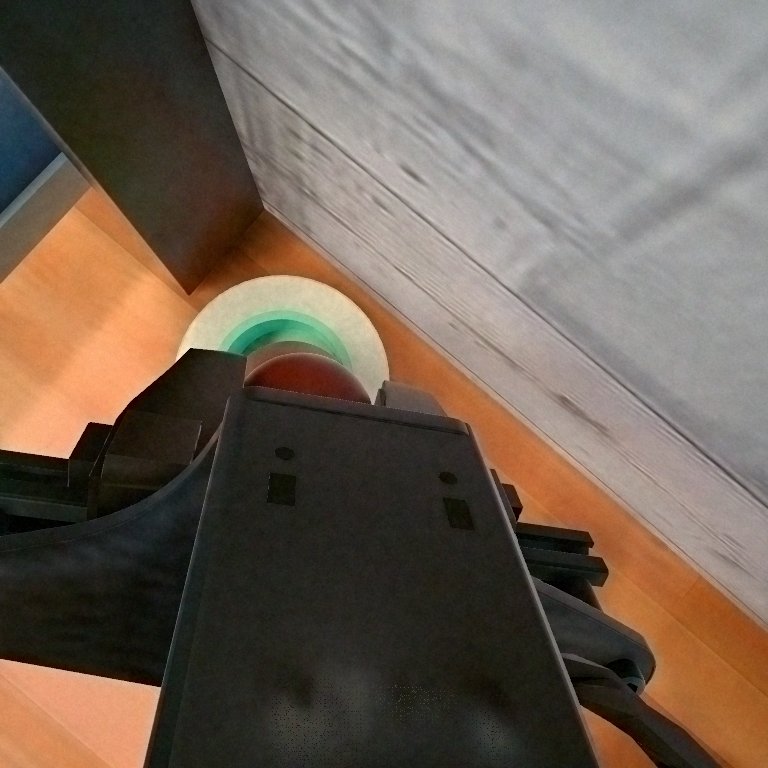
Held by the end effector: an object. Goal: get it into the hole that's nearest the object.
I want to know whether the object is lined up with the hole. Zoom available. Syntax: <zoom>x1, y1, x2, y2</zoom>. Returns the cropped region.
<zoom>140, 260, 450, 570</zoom>
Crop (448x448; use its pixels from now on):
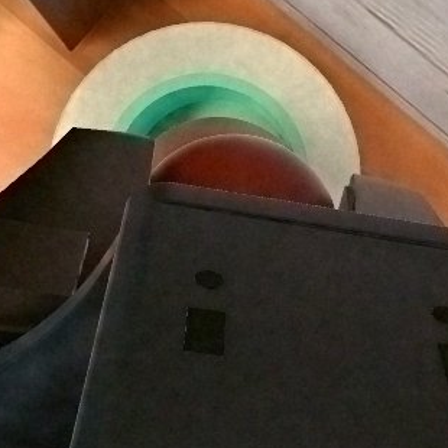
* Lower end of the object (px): [218, 212]
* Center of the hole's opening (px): [205, 175]
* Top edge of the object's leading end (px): [219, 116]
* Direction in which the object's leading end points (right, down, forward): [-0.18, -0.04, 0.98]
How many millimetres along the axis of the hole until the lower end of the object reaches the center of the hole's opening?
Unclear from nearly end-on: about 14 to 37 mm. A look from the side would help.
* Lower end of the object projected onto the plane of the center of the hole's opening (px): [226, 214]
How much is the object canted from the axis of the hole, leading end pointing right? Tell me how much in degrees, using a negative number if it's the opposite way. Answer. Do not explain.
-6.9
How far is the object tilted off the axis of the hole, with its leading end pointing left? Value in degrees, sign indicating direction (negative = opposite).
6.9
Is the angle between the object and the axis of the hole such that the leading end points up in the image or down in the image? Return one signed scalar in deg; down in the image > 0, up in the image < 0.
-5.6
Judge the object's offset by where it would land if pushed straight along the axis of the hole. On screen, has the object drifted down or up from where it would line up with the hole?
Down
